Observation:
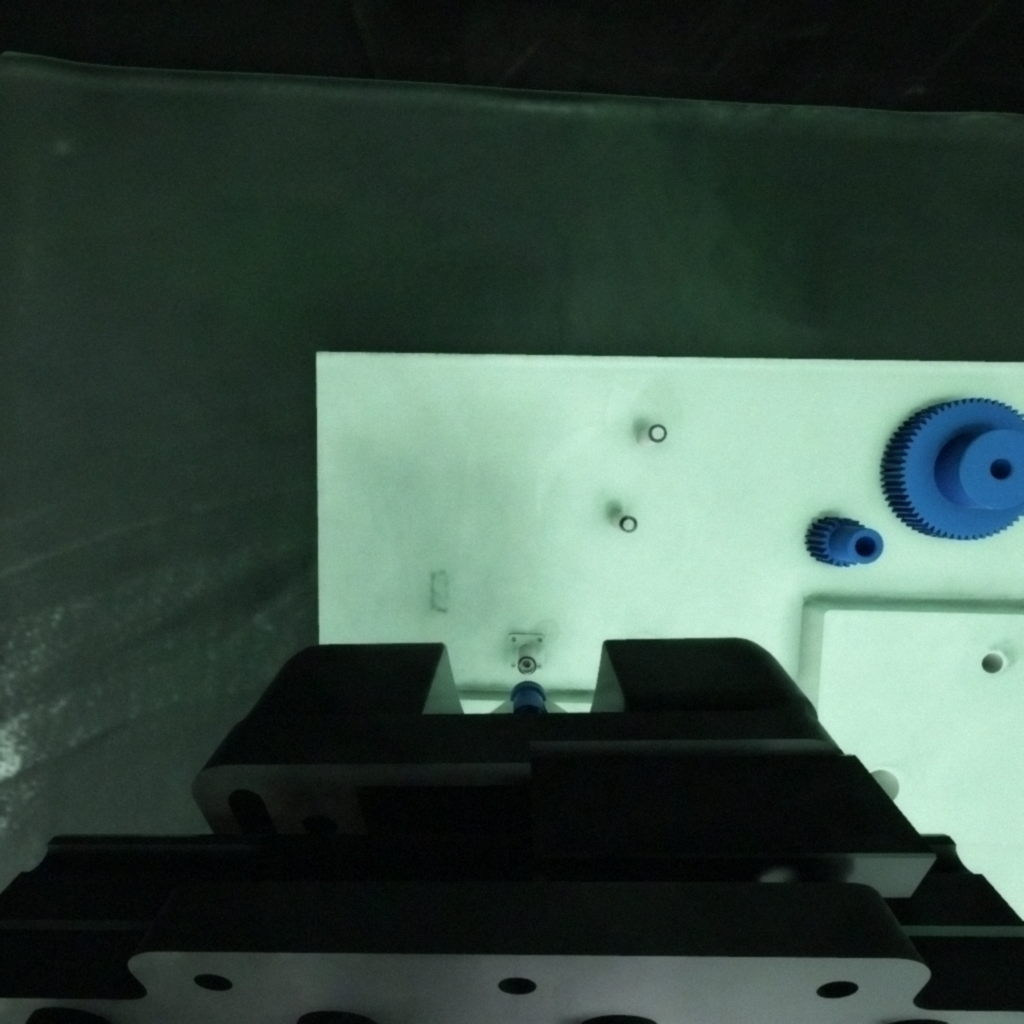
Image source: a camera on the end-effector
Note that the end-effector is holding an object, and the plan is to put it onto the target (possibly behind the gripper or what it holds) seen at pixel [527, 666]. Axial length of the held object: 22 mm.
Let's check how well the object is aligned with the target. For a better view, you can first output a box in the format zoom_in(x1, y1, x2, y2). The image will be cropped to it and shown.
zoom_in(490, 630, 590, 730)
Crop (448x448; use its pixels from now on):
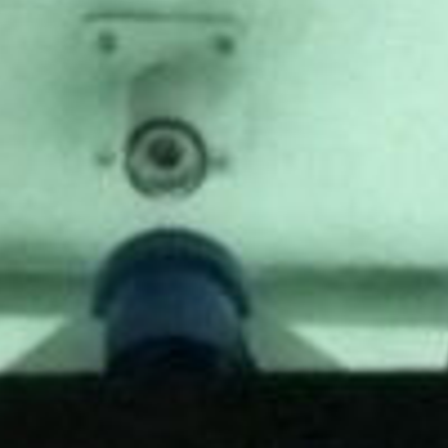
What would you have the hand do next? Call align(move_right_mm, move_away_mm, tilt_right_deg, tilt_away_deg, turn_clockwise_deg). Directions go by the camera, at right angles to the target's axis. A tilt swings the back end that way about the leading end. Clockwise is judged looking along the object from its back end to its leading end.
align(0.1, -4.0, 1, -5, 0)
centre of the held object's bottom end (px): (171, 298)
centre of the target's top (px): (166, 162)
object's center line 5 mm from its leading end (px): (171, 334)
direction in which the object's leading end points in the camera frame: [0.03, -0.15, 0.99]
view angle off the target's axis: 25°
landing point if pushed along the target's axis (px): (166, 201)
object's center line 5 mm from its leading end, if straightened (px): (172, 329)
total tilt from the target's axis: 5°
